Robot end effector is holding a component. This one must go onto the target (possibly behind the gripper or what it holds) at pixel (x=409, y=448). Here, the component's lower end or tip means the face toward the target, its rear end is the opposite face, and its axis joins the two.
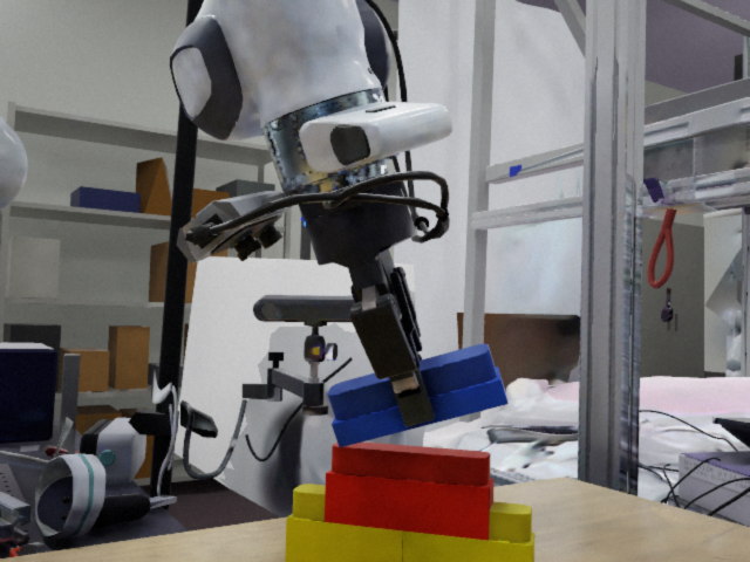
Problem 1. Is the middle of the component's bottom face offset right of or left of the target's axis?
right
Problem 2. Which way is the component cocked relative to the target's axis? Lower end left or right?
right
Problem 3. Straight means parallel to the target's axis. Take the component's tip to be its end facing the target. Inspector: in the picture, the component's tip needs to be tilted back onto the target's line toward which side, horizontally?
Left
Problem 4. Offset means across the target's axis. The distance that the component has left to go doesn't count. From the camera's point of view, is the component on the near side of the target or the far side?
The near side.
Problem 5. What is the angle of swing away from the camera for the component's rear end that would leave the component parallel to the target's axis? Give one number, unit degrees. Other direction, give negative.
13
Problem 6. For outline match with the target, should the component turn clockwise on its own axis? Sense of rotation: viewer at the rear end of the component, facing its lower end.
yes
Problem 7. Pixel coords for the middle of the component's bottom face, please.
[422, 418]
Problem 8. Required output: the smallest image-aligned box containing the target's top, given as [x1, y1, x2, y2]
[333, 441, 490, 457]
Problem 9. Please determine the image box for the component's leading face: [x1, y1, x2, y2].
[339, 389, 508, 448]
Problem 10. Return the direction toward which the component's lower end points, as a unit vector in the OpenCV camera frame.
[0.30, 0.94, 0.14]
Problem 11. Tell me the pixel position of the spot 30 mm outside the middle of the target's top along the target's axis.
[410, 410]
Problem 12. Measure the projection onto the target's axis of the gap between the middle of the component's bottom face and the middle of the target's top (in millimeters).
28
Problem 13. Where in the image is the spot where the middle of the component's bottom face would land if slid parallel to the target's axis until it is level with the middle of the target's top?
[422, 456]
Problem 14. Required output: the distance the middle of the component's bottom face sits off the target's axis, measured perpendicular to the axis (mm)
27
